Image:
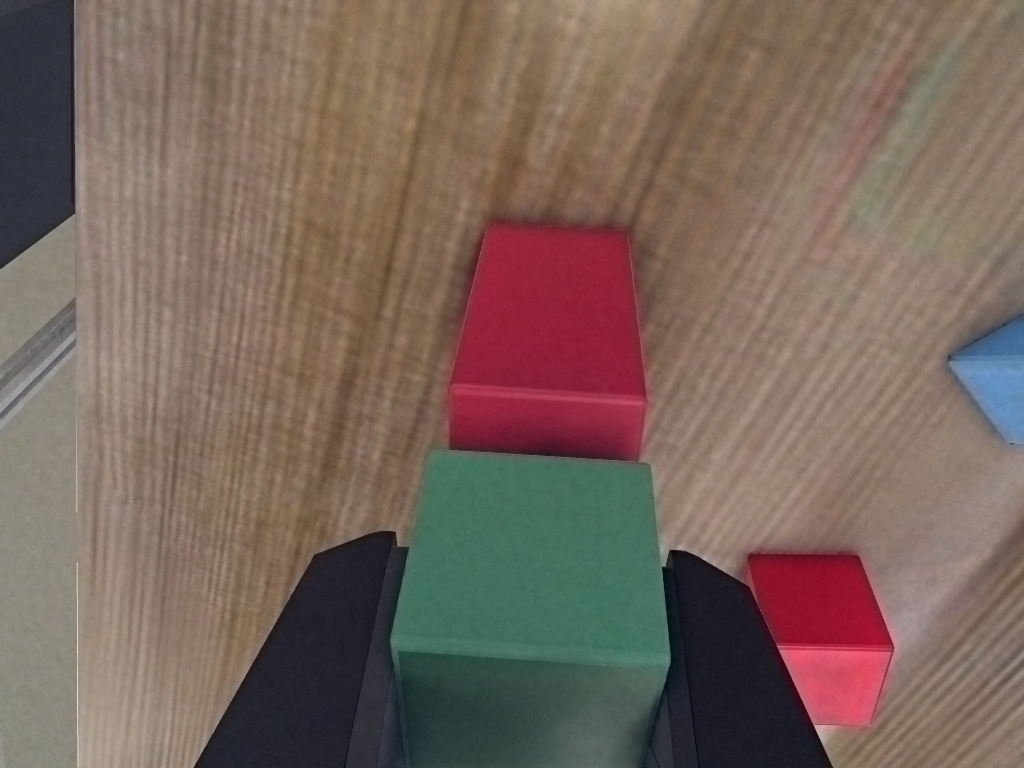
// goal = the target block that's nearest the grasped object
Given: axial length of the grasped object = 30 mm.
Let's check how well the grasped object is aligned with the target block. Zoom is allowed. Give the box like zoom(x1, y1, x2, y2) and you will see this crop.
zoom(320, 298, 790, 768)
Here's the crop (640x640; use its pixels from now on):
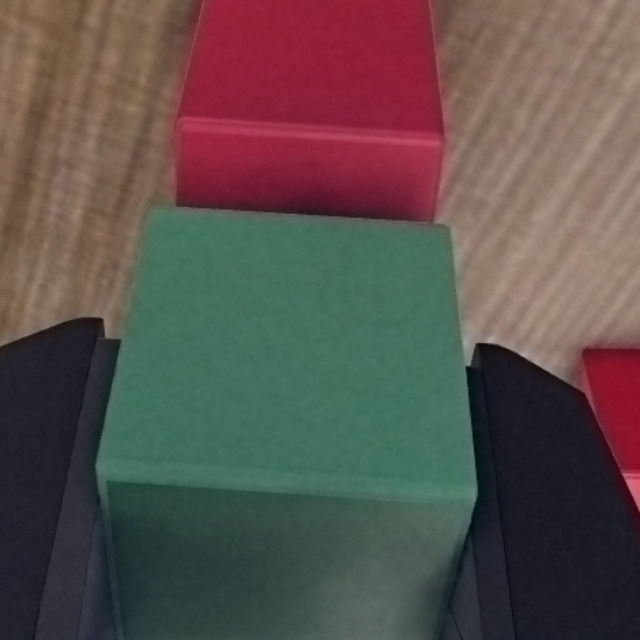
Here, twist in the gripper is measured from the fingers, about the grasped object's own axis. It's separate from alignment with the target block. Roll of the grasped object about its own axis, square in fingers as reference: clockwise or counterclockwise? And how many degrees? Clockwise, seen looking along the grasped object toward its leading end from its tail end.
1 degree counterclockwise
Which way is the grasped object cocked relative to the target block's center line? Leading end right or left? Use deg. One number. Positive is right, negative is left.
0
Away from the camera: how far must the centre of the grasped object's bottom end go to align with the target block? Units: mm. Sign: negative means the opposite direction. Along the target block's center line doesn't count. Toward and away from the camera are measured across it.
-0.9
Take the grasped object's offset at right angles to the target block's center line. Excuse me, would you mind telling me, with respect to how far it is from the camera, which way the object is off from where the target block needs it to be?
Too far from the camera
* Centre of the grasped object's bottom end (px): (293, 311)
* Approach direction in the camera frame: [0.07, -0.56, 0.83]
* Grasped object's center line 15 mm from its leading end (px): (286, 433)
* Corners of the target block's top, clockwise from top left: (171, 120), (449, 137), (419, 339), (175, 322)
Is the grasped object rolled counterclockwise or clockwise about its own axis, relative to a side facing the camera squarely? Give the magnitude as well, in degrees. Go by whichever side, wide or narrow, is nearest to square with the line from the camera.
0 degrees
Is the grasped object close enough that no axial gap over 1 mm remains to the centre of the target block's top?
No
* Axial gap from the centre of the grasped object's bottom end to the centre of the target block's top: 11.1 mm
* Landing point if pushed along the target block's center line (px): (297, 242)
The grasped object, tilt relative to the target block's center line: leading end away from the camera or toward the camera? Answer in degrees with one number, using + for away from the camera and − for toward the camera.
-5
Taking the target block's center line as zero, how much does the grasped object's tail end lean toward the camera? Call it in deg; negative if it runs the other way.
-5
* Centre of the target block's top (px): (303, 236)
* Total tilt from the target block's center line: 5 degrees
